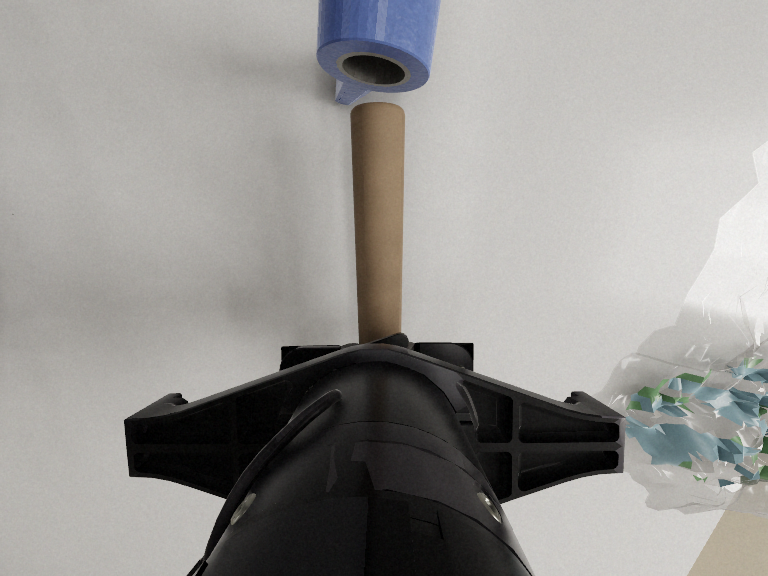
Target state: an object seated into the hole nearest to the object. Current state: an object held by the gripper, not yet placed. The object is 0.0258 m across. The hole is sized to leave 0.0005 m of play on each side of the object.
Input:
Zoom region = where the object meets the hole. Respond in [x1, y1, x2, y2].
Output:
[240, 0, 510, 270]
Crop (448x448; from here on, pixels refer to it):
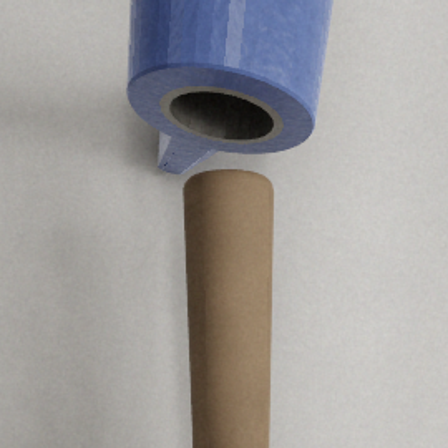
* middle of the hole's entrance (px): [222, 118]
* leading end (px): [228, 180]
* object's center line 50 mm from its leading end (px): [230, 362]
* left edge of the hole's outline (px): [169, 109]
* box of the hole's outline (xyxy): [169, 91, 273, 140]
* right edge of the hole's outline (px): [273, 127]
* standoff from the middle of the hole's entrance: 11.5 mm
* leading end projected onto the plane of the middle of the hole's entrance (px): [233, 132]
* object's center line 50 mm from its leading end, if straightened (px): [209, 361]
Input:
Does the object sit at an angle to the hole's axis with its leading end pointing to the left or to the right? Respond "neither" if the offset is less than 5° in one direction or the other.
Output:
left
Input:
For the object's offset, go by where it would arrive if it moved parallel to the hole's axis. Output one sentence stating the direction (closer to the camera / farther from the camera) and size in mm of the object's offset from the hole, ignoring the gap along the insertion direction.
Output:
The object is 7.7 mm farther from the camera.
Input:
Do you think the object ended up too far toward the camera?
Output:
No
